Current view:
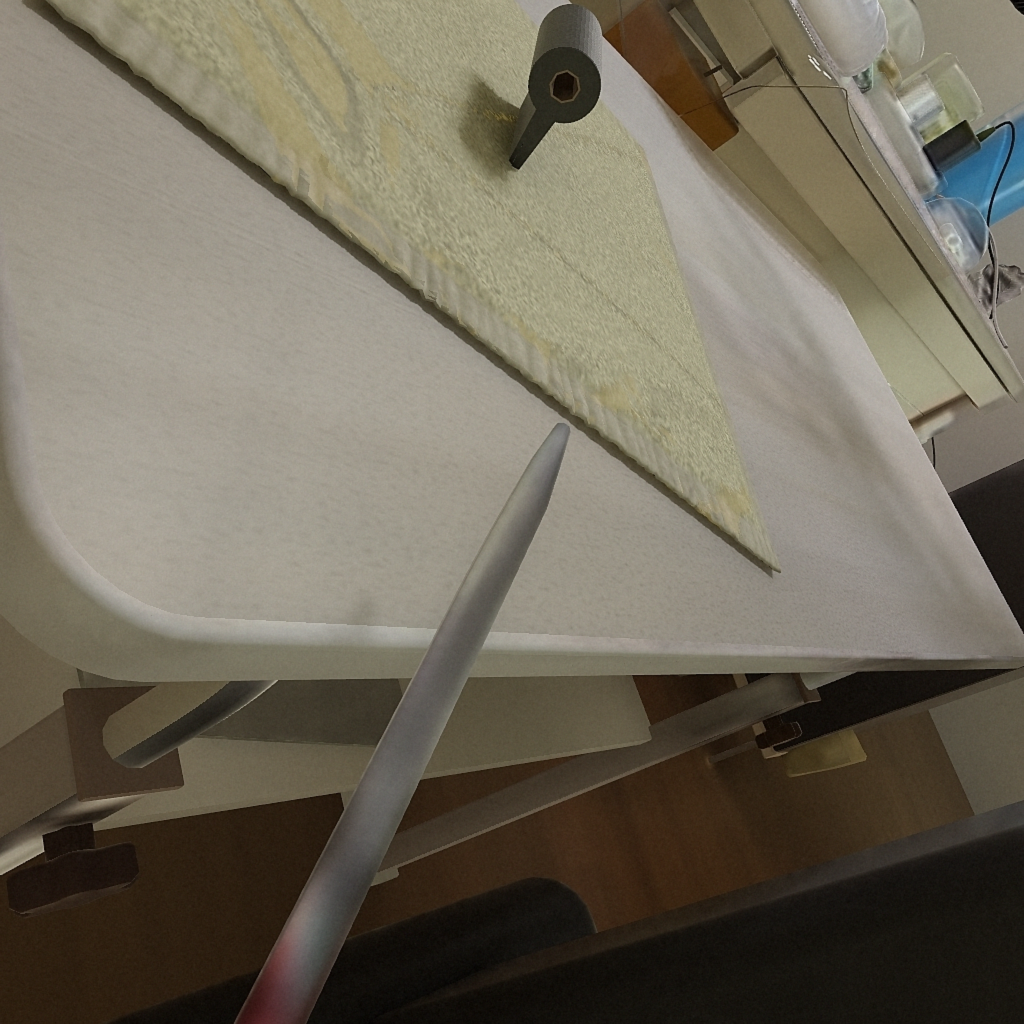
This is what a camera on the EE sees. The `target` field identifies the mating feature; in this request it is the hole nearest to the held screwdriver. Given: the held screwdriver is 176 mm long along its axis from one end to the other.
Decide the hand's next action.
Swing the held screwdriver's rear end 16° right and 5° towards the camera, pivoting on its leading end. Move the held screwdriver 6.0 mm left and 2.1 mm towards the camera. Then push it straight in.
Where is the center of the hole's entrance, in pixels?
(564, 86)
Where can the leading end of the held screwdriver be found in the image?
(563, 427)
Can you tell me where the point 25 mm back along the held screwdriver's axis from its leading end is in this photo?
(509, 533)
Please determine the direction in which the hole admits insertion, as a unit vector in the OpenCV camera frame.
[0.08, -0.65, 0.75]
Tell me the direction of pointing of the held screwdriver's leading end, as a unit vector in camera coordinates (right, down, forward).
[0.35, -0.67, 0.66]
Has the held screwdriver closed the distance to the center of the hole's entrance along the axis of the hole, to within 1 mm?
no
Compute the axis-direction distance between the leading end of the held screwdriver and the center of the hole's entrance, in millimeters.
165.0
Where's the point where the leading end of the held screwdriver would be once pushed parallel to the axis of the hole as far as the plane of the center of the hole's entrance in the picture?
(584, 95)
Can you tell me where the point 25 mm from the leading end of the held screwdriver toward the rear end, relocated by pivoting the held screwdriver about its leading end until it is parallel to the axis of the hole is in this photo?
(556, 531)
